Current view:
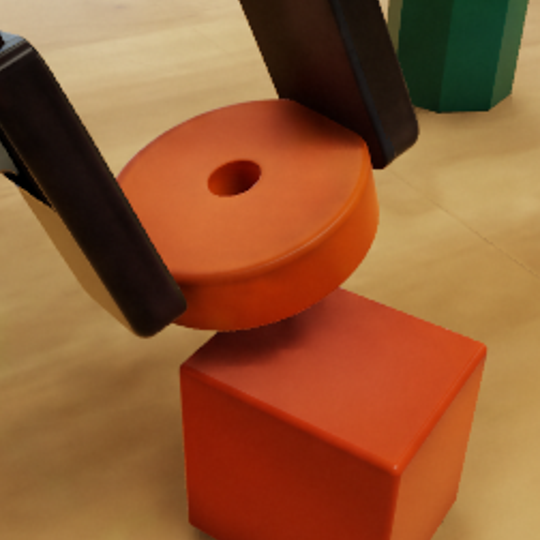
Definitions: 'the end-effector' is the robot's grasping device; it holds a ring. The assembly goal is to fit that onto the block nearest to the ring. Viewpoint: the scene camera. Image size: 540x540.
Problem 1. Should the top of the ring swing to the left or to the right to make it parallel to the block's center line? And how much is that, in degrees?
Right, 14°

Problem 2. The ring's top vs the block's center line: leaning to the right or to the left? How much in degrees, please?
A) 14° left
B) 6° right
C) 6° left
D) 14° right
A

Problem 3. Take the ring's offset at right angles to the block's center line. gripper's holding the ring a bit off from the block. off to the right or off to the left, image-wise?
to the left

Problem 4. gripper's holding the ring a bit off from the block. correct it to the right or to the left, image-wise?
to the right

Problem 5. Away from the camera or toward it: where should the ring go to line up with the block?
Toward it

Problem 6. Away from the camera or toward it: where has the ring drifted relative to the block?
Away from it

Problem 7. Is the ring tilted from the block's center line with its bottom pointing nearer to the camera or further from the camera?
Further
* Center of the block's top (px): x=335, y=352
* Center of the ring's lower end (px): x=249, y=233
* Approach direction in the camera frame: [0.00, 0.81, 0.59]
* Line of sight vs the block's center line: 49°
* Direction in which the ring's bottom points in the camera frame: [0.25, 0.68, 0.69]
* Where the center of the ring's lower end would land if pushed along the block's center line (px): x=249, y=287
